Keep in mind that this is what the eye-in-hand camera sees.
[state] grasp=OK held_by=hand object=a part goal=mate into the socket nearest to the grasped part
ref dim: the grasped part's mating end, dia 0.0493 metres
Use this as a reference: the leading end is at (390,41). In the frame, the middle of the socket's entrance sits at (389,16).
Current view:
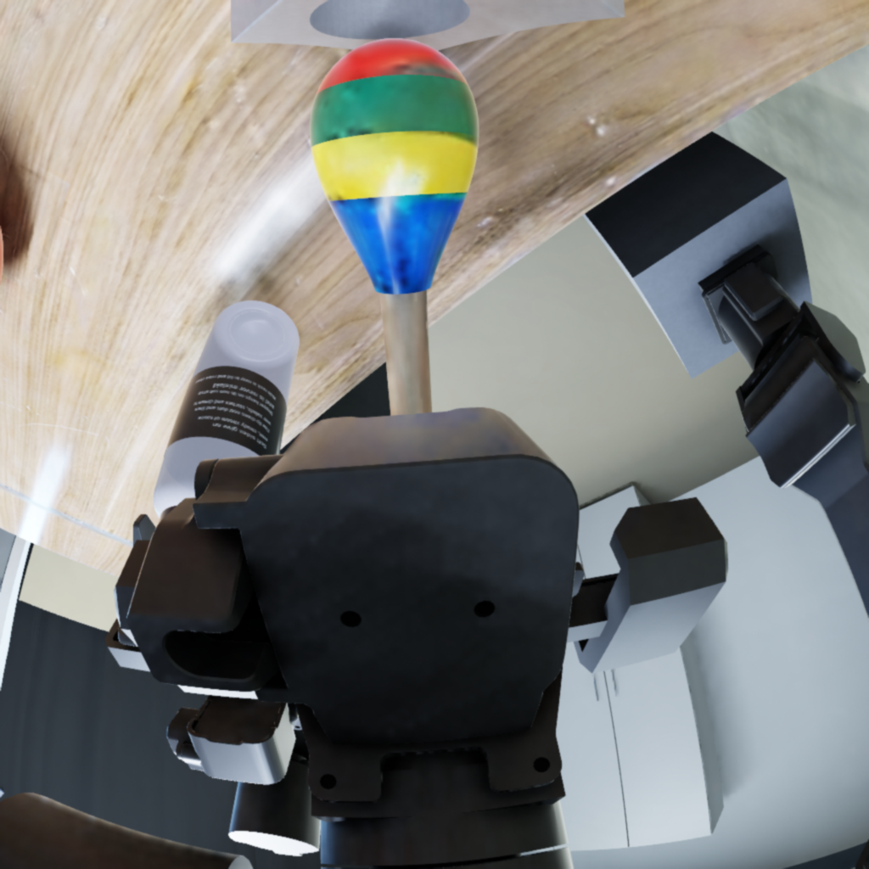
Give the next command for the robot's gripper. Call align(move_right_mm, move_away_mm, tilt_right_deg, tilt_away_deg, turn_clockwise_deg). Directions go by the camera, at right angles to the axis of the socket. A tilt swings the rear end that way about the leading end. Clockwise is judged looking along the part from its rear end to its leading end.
align(0.2, 0.0, 0, 0, 0)
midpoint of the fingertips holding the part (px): (411,457)
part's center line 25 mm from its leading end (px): (393,108)
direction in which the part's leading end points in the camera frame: [-0.04, -0.85, -0.53]
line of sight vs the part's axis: 71°
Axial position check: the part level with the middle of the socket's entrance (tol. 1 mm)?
no
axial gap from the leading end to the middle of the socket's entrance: 10 mm
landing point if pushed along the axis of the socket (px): (389,16)
